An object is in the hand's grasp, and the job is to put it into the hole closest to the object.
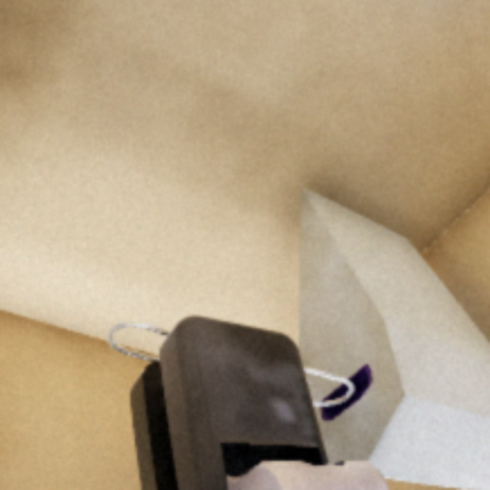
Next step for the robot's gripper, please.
Move the object 4 mm away from the viewer. Then guide it straight in.
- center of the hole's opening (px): [345, 395]
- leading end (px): [348, 397]
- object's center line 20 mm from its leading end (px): [259, 372]
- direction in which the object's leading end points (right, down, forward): [0.81, 0.30, 0.51]
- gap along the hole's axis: 3 mm
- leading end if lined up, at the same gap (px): [335, 392]
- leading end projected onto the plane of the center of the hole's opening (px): [358, 400]
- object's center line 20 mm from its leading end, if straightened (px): [259, 373]
